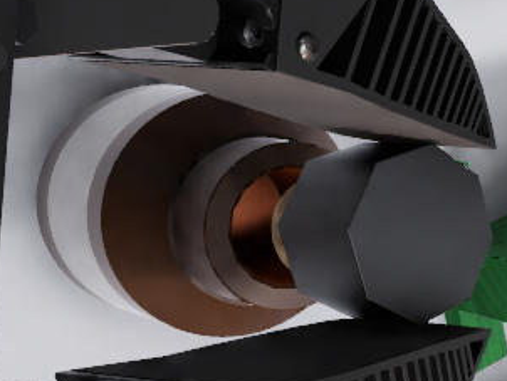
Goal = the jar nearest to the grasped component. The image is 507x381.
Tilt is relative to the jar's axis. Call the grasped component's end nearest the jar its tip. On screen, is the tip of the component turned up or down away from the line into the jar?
down
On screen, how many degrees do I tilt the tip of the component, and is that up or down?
6°, up
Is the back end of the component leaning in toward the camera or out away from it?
away
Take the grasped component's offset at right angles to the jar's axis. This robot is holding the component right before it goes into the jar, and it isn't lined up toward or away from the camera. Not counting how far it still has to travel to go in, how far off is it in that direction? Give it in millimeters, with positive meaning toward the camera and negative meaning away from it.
+3.3 mm
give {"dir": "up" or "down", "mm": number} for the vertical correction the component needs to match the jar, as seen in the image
{"dir": "down", "mm": 0.8}
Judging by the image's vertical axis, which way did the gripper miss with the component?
Up
